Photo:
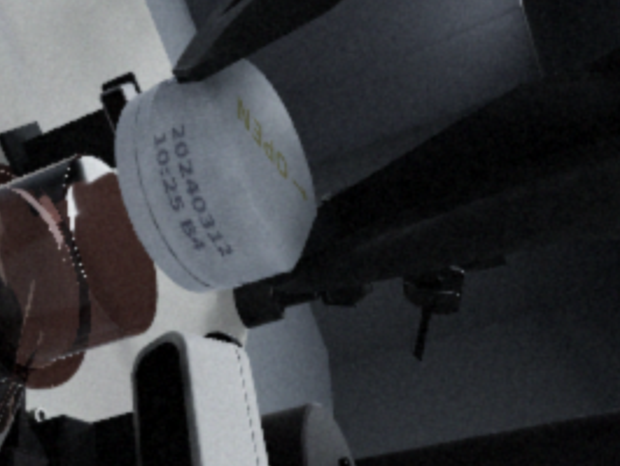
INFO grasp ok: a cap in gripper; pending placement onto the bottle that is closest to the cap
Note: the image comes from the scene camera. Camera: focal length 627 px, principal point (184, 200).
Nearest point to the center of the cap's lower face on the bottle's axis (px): (165, 224)
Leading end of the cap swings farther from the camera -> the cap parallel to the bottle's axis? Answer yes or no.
No
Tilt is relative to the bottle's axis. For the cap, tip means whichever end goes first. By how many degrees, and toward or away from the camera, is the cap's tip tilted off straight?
12 degrees, away from the camera.
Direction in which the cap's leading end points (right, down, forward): [-0.84, 0.29, 0.47]
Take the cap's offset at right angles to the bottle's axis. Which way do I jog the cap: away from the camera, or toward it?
toward
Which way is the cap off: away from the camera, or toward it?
away
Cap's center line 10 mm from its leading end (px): (240, 169)
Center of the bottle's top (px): (117, 241)
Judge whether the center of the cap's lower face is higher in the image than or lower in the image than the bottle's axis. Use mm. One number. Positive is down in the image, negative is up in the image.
-3.6
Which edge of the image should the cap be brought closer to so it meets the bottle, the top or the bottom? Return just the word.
bottom
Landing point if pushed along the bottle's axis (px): (136, 207)
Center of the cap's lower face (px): (179, 191)
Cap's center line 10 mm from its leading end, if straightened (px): (244, 167)
